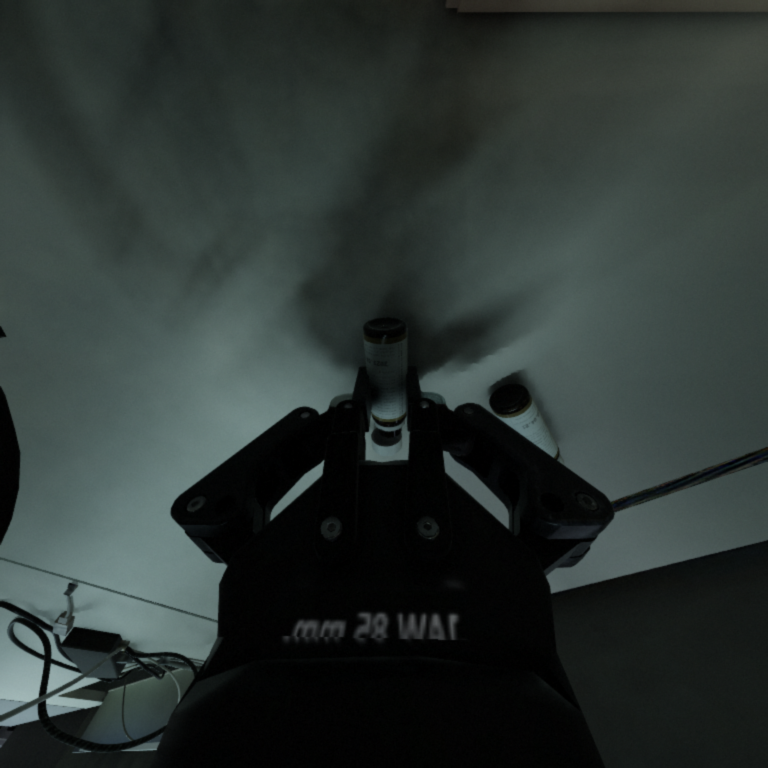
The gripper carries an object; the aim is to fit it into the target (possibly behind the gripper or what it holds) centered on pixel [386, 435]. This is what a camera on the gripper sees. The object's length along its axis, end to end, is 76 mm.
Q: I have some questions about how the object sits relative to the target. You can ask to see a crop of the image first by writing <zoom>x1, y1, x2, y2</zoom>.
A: <zoom>340, 350, 460, 470</zoom>
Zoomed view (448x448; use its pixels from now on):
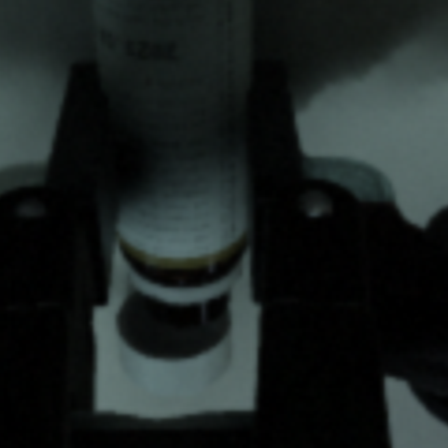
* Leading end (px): x=186, y=296
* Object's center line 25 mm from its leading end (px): x=181, y=190
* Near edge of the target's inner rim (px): x=175, y=353
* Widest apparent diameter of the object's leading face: 87 px
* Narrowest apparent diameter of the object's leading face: 61 px
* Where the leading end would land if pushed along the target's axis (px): x=187, y=310
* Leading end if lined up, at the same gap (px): x=172, y=304

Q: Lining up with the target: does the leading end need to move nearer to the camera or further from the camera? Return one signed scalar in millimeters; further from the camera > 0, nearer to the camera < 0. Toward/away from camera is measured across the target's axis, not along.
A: -2

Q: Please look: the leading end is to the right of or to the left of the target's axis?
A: Right

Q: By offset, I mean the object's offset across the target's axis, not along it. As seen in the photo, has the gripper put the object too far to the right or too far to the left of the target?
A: It has put it too far to the right.

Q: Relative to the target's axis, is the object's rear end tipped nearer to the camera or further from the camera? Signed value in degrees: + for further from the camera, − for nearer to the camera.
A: -1
